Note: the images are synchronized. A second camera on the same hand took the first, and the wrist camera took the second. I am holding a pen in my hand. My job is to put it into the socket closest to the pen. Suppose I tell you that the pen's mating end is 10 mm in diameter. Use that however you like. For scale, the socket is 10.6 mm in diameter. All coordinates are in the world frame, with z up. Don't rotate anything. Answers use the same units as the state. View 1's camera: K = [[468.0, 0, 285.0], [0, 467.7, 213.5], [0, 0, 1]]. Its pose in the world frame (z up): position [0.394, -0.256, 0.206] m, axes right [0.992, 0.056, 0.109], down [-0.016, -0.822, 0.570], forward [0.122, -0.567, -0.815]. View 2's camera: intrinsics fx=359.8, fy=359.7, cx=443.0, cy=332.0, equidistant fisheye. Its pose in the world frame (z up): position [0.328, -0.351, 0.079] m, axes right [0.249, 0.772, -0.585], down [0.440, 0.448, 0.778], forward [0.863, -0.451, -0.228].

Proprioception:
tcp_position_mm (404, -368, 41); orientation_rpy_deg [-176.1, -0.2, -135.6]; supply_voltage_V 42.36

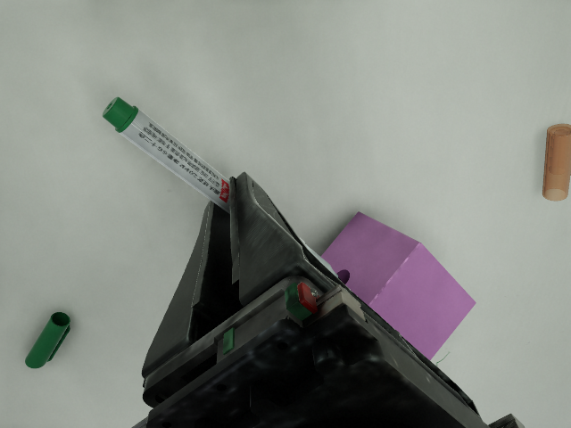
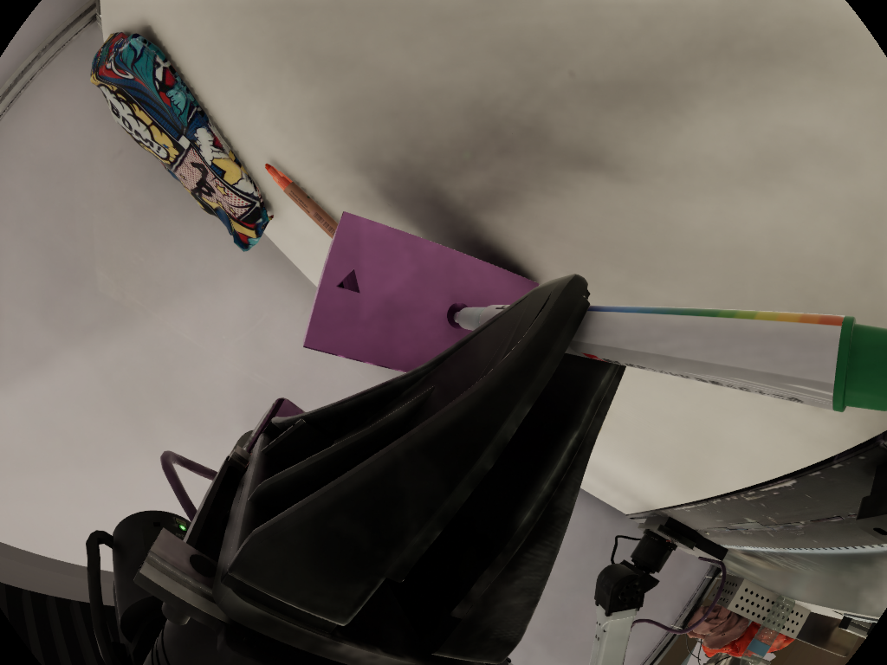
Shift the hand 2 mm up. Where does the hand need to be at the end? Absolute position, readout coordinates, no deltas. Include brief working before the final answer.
Now at (404, -368, 41)
Move by (0, 0, 2)
x: 404 + 0 = 404
y: -368 + 0 = -368
z: 41 + 2 = 43
So: (404, -368, 43)
